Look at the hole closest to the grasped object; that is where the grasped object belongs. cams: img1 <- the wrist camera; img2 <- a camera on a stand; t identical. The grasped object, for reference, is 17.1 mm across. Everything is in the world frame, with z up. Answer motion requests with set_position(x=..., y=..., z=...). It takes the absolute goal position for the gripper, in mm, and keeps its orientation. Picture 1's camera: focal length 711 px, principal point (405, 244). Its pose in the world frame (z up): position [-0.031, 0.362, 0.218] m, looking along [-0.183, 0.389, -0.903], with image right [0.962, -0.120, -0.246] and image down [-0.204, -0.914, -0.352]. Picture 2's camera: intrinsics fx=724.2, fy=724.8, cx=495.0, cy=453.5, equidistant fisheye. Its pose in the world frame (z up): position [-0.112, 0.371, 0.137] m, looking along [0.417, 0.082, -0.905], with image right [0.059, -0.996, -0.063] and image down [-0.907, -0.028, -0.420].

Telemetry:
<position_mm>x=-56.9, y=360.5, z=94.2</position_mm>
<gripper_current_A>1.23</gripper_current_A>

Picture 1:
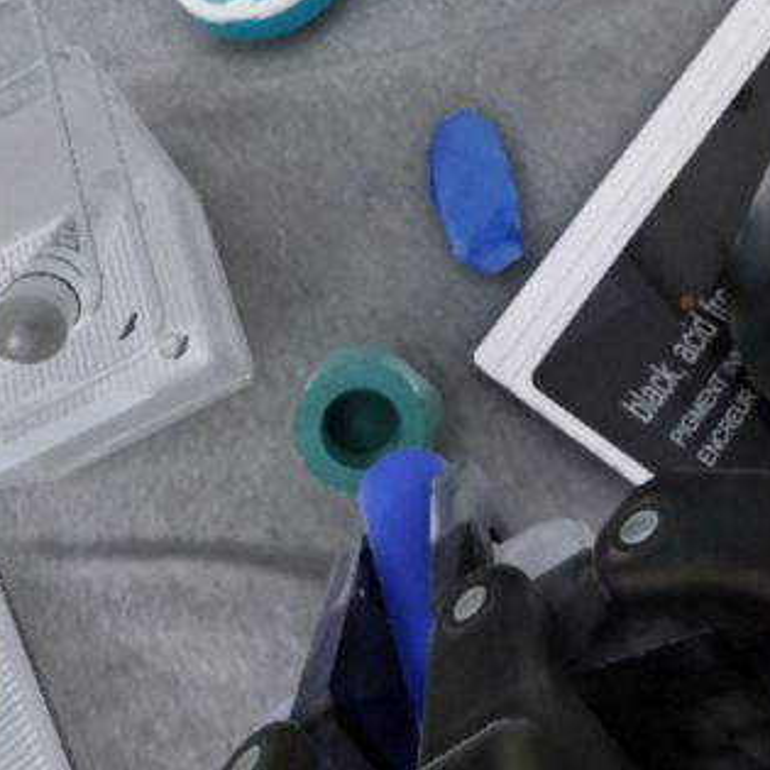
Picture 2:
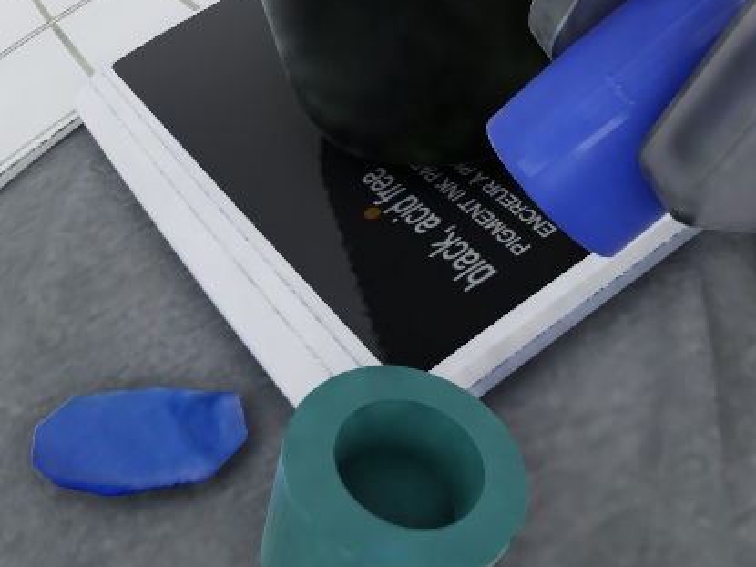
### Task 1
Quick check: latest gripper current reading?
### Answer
1.23 A

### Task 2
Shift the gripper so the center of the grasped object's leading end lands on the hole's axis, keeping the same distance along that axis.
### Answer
set_position(x=-64.4, y=362.4, z=97.0)
